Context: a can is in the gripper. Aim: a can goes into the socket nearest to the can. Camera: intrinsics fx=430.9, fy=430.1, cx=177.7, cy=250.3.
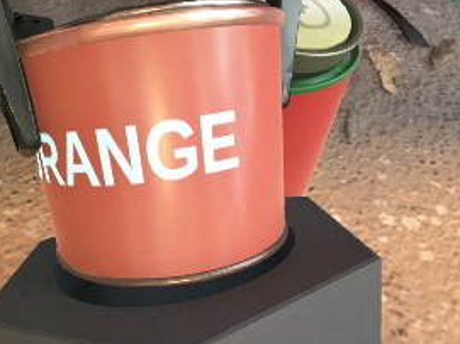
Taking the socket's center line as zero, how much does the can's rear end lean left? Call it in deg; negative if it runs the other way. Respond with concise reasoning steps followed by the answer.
Leading end at (171, 235)
50 mm back along its center line: (152, 85)
If it were straight, that would be at (143, 86)
The difference has a component of 9.2 px right
At about 3.21 px/mm, that's 9.2 / 3.21 = 2.9 mm
Its rear end leans asin(2.9 / 50) = 3° that way, so its leading end points left
So: -3

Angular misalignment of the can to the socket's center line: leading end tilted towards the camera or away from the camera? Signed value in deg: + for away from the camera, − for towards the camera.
1
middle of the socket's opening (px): (172, 246)
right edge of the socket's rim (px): (290, 224)
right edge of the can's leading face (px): (283, 220)
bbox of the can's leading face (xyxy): [58, 201, 287, 288]
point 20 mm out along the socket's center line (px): (162, 192)
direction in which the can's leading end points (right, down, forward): [0.11, 0.92, 0.38]
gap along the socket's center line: 4.3 mm
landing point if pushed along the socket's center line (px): (173, 246)
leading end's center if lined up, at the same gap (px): (170, 235)
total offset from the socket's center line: 0.5 mm
